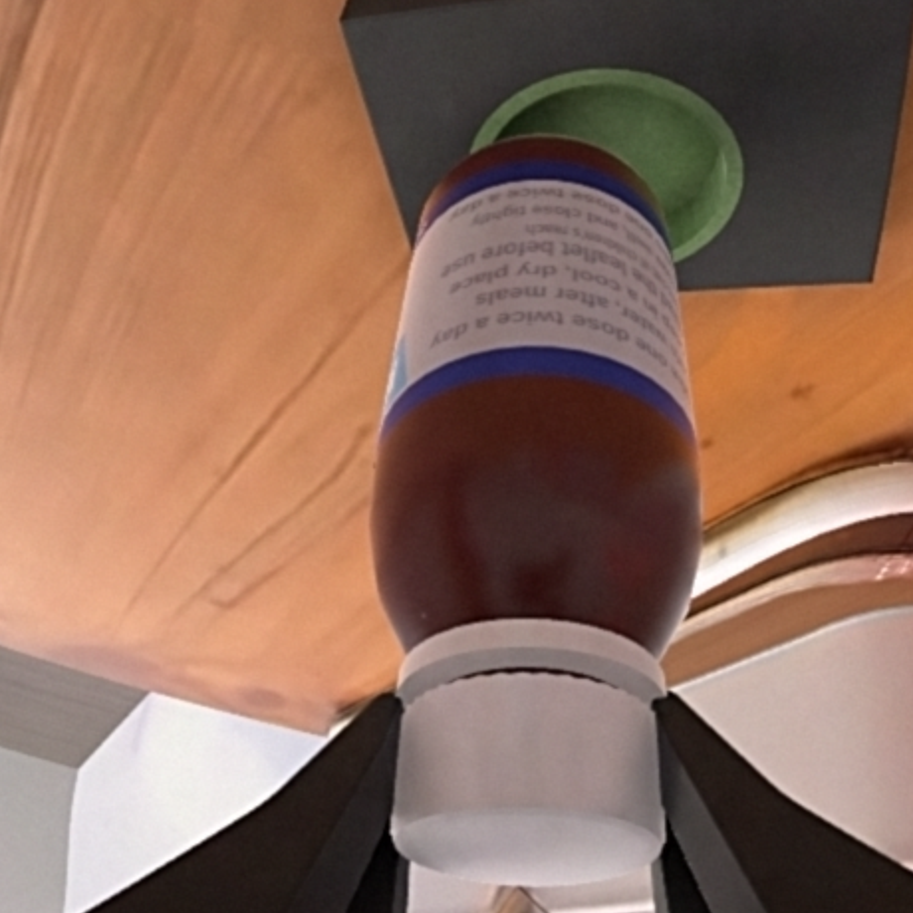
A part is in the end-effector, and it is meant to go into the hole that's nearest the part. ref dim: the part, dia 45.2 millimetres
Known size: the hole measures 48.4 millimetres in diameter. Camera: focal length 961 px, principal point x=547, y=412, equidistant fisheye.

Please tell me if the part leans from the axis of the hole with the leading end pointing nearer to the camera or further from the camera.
further
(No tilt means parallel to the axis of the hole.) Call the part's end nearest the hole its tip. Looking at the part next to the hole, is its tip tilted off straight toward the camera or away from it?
Its tip is tilted off away from the camera.
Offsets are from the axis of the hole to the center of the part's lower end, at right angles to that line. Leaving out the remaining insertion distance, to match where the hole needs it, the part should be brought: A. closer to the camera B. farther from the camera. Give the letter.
B
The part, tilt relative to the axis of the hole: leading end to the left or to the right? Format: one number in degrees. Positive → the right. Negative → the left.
-1
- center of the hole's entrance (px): x=605, y=182
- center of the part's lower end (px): x=544, y=230
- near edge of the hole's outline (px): x=608, y=83
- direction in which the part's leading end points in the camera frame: [0.01, -0.72, 0.69]
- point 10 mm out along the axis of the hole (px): x=606, y=216
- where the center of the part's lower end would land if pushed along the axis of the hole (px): x=546, y=167
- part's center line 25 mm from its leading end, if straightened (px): x=539, y=335
